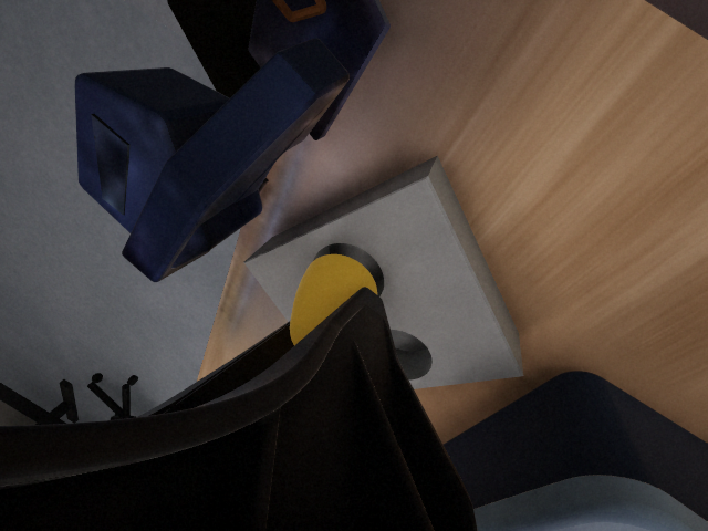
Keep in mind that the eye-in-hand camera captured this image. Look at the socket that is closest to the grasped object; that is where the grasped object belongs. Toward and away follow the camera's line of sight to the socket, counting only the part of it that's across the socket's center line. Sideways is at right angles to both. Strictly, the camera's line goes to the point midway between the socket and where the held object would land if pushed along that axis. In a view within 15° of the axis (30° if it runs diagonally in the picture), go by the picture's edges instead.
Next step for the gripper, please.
Swing the grasped object's rear end 5° further from the camera, pivoting on its leading end. Then push it straight in.
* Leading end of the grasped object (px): (340, 288)
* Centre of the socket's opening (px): (347, 277)
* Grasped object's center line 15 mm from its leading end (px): (328, 307)
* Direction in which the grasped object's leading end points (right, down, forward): [0.29, -0.45, 0.84]
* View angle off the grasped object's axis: 37°
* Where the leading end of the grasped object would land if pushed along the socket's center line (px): (347, 276)
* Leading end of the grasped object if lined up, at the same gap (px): (340, 288)
